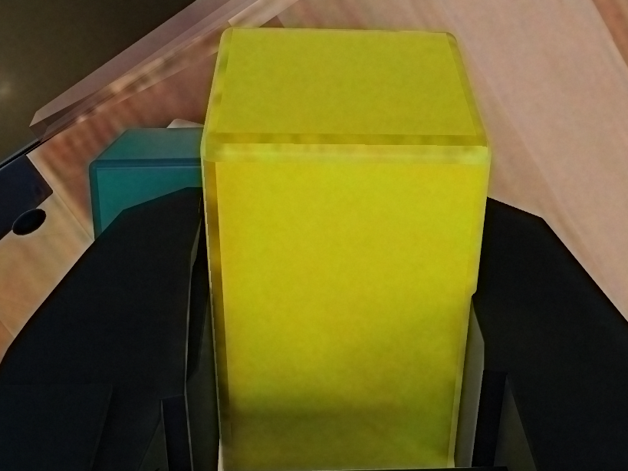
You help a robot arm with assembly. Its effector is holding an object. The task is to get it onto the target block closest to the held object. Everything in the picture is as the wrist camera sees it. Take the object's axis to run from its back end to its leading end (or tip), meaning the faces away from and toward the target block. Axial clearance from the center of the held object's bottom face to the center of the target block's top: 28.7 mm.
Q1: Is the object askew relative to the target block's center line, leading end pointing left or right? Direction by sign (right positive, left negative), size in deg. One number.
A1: -5
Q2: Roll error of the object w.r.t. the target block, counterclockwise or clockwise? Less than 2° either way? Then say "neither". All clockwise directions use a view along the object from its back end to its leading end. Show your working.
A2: Across its leading end, its midline runs from (232, 235) to (440, 234)
Matched to the target block, that would run from (232, 236) to (440, 233)
So it's rolled about 1° clockwise
Final answer: neither
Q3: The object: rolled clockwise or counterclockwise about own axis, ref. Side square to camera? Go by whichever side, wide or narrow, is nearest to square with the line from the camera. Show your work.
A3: Across its leading end, its midline runs from (232, 235) to (440, 234)
Square to the camera, that would run from (232, 238) to (440, 231)
So it's rolled about 2° clockwise
Final answer: clockwise
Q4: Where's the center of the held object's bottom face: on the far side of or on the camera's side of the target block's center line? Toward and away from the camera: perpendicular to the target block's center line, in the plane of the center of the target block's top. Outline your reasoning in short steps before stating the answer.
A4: Leading end at (337, 235), target block at (181, 246)
Gap along the axis ≈ 28.7 mm
Pushed straight on, it lands at (335, 183)
Its miss has a component of 98.6 px towards the camera
Scale that way ≈ 5.83 px/mm
Offset = 98.6 / 5.83 = 16.9 mm
Final answer: camera's side
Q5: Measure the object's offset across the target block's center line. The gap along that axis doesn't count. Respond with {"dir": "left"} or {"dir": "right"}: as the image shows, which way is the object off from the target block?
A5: {"dir": "right"}
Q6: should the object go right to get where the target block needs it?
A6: no
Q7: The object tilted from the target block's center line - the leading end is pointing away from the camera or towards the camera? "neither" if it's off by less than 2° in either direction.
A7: towards
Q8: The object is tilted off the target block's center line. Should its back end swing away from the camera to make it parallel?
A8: no
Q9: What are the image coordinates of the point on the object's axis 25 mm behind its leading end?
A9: (341, 359)
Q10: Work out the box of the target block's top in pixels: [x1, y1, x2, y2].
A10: [85, 158, 272, 331]
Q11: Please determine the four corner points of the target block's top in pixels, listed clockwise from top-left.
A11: (85, 159), (268, 158), (272, 328), (97, 331)
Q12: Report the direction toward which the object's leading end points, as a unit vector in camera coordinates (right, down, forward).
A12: [-0.07, -0.52, 0.85]
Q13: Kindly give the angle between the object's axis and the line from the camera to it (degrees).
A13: 34°
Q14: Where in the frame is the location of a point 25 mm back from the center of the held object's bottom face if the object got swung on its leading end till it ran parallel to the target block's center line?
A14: (338, 301)
